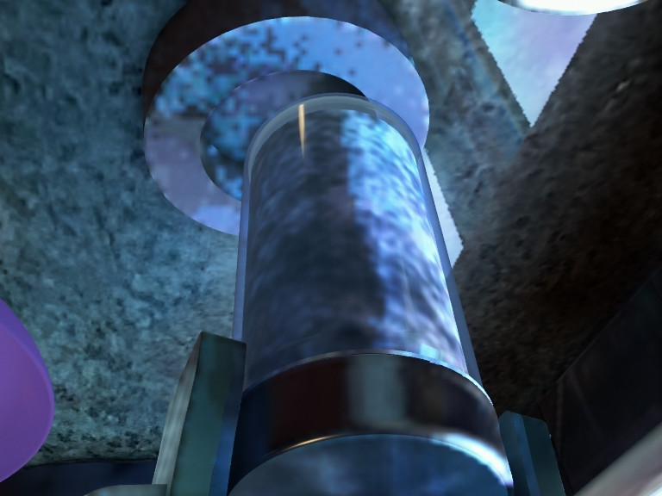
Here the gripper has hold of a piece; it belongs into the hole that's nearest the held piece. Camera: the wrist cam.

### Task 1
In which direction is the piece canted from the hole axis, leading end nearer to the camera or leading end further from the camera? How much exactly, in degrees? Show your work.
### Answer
If it were straight, the piece would be seen about 44° from end-on
It's seen about 35° from end-on
Its back end leans 44 - 35 = 9° nearer to the camera, so its leading end points further from the camera
Final answer: further, 9 degrees
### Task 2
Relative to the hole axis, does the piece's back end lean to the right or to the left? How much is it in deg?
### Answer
left, 6 degrees
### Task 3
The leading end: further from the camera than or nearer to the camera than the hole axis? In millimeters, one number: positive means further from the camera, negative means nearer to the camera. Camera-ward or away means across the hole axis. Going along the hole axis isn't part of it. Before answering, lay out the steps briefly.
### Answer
Leading end at (332, 166), hole at (290, 145)
Gap along the axis ≈ 7.8 mm
Pushed straight in, it lands at (327, 145)
Its miss has a component of 7.9 px further from the camera
Scale that way ≈ 2.99 px/mm
Offset = 7.9 / 2.99 = 2.6 mm
Final answer: 2.6
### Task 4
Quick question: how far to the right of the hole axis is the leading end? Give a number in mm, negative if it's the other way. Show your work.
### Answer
Leading end at (332, 166), hole at (290, 145)
Gap along the axis ≈ 7.8 mm
Pushed straight in, it lands at (327, 145)
Its miss has a component of 35.5 px to the right
Scale that way ≈ 4.01 px/mm
Offset = 35.5 / 4.01 = 8.9 mm
Final answer: 8.9
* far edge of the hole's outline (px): (306, 205)
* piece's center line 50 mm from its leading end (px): (346, 314)
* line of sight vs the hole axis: 42 degrees
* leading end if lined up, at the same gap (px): (295, 167)
